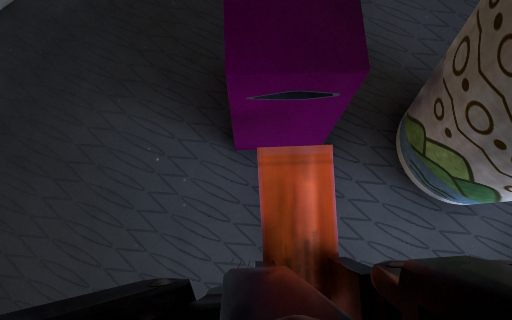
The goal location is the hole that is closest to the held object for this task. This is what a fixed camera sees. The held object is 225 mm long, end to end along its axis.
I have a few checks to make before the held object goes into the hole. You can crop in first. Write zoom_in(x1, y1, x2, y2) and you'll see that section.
zoom_in(130, 30, 360, 260)
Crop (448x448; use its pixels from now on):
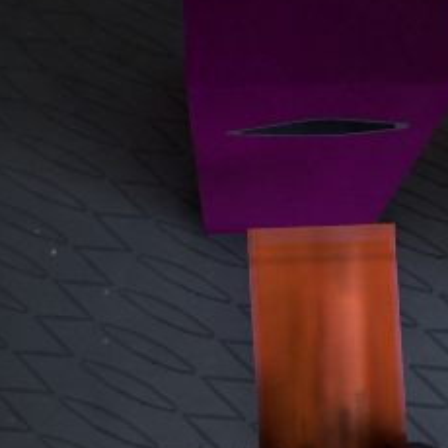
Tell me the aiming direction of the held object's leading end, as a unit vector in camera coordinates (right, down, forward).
[-0.05, -1.00, 0.06]
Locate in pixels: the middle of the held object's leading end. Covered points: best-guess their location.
[320, 225]
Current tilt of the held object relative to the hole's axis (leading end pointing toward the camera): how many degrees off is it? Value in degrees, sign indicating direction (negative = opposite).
11.2
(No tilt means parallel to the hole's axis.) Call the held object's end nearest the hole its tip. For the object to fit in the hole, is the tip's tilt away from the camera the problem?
No
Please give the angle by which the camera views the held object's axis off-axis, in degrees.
84.5 deg
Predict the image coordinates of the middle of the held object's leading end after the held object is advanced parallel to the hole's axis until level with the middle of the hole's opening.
[314, 138]
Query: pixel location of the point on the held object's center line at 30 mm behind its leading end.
[329, 396]
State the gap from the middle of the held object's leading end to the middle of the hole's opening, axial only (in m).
0.0167 m
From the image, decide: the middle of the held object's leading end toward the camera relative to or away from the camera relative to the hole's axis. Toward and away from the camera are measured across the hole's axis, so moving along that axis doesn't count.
Away
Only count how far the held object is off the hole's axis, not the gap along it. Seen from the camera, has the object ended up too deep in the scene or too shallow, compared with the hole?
Too deep
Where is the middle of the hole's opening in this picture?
[317, 127]
